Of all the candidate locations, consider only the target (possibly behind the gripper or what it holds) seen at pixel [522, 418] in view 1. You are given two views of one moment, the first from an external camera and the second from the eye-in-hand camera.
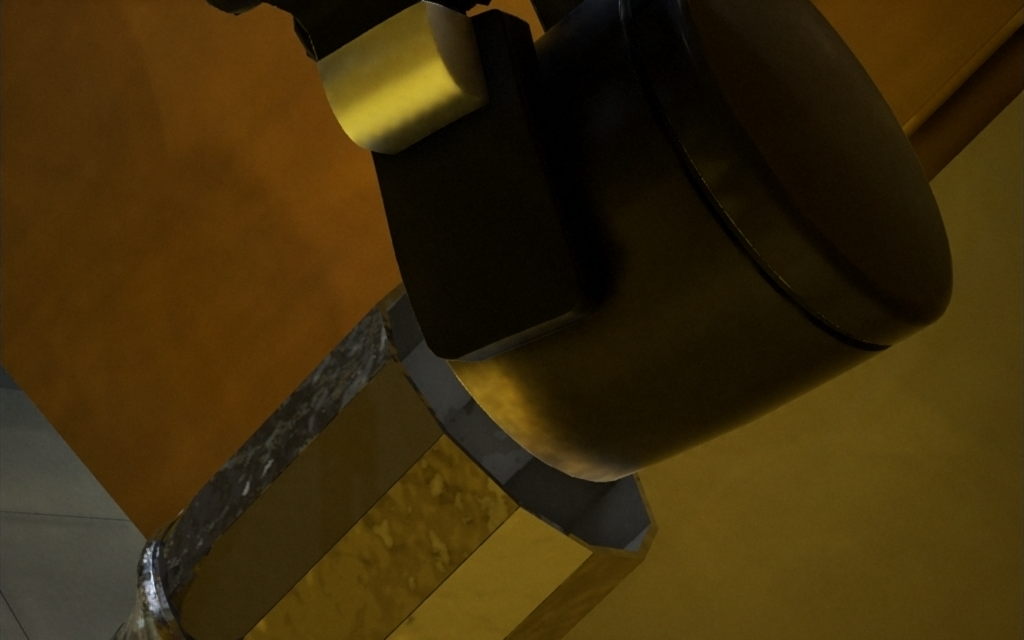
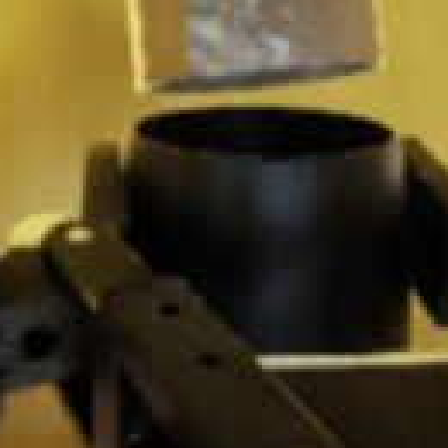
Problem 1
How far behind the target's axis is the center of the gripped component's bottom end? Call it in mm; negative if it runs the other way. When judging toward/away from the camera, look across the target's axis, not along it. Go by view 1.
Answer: 1

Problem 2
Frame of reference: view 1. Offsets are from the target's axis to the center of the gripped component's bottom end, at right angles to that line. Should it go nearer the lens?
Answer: Yes

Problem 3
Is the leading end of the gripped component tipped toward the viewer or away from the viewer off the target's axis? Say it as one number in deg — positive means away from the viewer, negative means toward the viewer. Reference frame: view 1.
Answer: 9

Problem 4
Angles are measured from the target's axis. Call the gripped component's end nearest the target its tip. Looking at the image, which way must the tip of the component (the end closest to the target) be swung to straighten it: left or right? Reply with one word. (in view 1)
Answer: right

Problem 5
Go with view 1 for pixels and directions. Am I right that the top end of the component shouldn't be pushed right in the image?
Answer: Yes
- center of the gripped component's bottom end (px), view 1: [520, 315]
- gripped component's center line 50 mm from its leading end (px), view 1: [822, 118]
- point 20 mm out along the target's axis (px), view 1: [623, 316]
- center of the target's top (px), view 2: [258, 80]
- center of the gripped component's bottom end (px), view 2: [260, 126]
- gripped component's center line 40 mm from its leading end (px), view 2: [257, 322]
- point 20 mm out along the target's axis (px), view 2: [268, 178]
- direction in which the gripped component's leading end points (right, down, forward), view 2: [-0.01, -0.98, -0.17]
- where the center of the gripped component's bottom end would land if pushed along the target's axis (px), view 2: [255, 76]
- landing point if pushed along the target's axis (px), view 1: [472, 364]
